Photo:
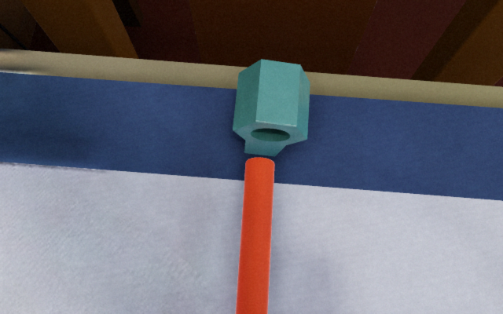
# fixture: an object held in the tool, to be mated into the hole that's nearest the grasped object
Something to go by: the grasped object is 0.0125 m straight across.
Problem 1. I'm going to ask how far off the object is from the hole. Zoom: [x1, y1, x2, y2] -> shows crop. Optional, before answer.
[160, 80, 360, 280]
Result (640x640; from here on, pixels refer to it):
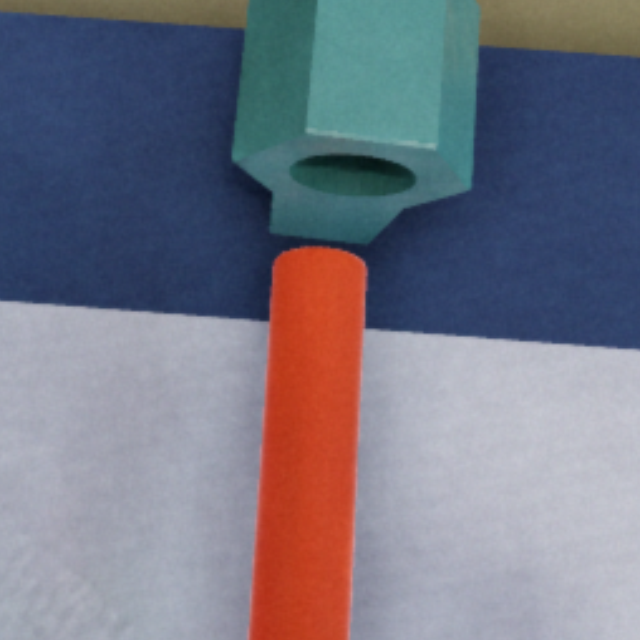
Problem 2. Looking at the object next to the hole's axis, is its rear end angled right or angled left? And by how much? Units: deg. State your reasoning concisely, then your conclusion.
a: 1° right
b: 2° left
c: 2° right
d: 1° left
Leading end at (320, 260)
30 mm back along its center line: (307, 484)
If it were straight, that would be at (301, 486)
The difference has a component of 6.2 px right
At about 7.89 px/mm, that's 6.2 / 7.89 = 0.8 mm
Its rear end leans asin(0.8 / 30) = 2° that way, so its leading end points left
=> c
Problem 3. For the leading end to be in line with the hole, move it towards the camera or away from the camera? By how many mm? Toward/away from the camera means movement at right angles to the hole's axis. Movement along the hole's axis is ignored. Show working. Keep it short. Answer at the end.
Leading end at (320, 260), hole at (352, 176)
Gap along the axis ≈ 10.6 mm
Pushed straight in, it lands at (326, 186)
Its miss has a component of 12.4 px away from the camera
Scale that way ≈ 2.36 px/mm
Offset = 12.4 / 2.36 = 5.3 mm
=> towards, 5.3 mm
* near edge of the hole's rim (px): (355, 154)
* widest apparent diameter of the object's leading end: 93 px
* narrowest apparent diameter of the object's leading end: 31 px
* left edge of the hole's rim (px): (288, 171)
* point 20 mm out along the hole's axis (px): (341, 323)
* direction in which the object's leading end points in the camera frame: [0.06, -0.94, 0.34]
